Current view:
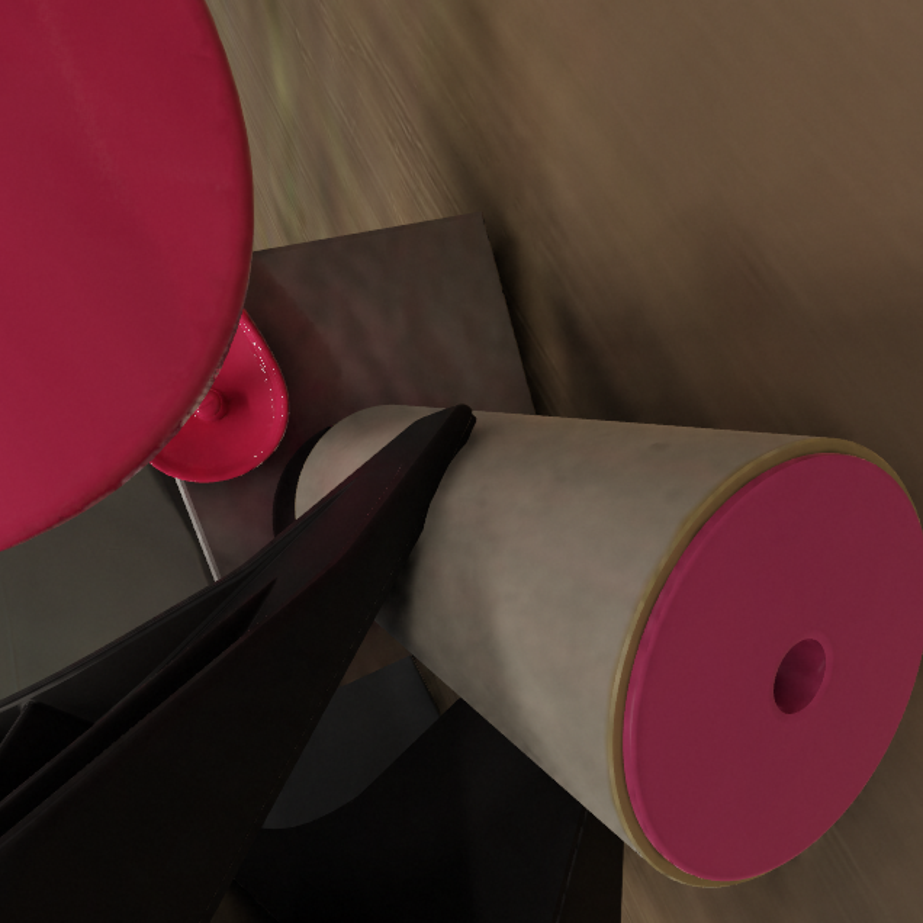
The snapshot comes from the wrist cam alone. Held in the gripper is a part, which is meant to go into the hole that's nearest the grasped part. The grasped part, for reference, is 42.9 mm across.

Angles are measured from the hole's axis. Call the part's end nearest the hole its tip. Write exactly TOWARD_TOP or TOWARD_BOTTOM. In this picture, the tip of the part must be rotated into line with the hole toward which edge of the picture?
TOWARD_BOTTOM
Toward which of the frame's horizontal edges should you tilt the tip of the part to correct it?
Toward the bottom edge
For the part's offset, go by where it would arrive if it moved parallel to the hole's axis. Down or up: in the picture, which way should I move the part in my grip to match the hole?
down
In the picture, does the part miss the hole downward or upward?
It misses upward in the picture.
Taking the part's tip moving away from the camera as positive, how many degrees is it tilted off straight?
-4.0°
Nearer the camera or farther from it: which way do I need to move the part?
Nearer the camera.
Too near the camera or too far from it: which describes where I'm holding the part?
Too far from it.
